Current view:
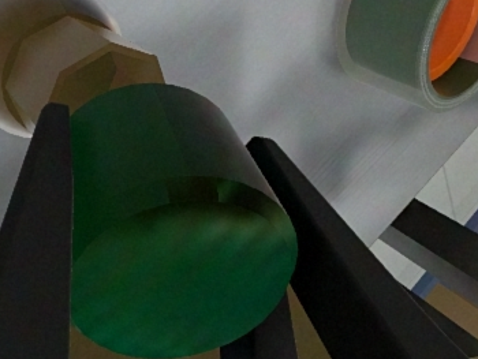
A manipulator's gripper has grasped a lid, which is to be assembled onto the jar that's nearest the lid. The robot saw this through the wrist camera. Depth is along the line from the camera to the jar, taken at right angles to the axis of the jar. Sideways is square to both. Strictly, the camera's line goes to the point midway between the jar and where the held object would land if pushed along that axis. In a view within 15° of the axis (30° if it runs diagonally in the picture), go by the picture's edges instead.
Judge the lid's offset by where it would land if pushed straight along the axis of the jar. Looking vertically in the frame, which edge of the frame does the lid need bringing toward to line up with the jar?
The top edge
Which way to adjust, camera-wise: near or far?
Near.
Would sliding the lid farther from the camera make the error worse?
Yes
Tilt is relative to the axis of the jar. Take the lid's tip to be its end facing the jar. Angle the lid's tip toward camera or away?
toward
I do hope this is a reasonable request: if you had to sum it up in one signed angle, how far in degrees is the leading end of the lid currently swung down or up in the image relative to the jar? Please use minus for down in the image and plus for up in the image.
+19.6°
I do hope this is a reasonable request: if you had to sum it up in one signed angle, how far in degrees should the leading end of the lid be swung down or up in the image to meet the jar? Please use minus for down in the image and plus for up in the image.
-19.6°
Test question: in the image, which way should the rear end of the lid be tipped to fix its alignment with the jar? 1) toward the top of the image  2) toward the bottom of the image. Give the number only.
1
